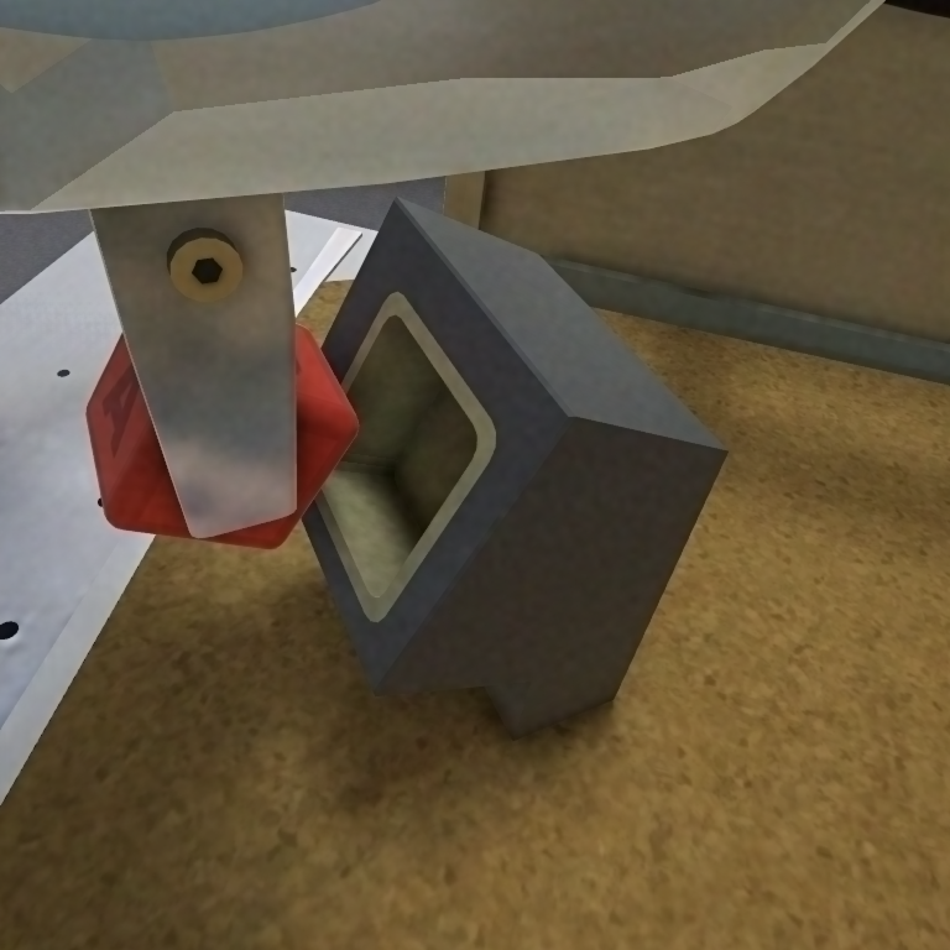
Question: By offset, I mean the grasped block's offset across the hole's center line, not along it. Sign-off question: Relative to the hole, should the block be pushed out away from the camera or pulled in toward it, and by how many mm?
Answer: In toward the camera, 21.7 mm
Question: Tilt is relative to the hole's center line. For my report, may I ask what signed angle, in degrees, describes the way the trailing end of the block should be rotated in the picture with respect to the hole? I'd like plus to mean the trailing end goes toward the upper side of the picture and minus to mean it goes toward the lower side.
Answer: -5°
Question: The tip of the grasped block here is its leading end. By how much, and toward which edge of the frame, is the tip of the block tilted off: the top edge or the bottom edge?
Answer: 5° toward the bottom edge
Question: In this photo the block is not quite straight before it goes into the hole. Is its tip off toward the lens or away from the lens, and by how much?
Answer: Away from the lens, 3°
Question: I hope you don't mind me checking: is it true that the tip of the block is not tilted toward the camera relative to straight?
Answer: Yes
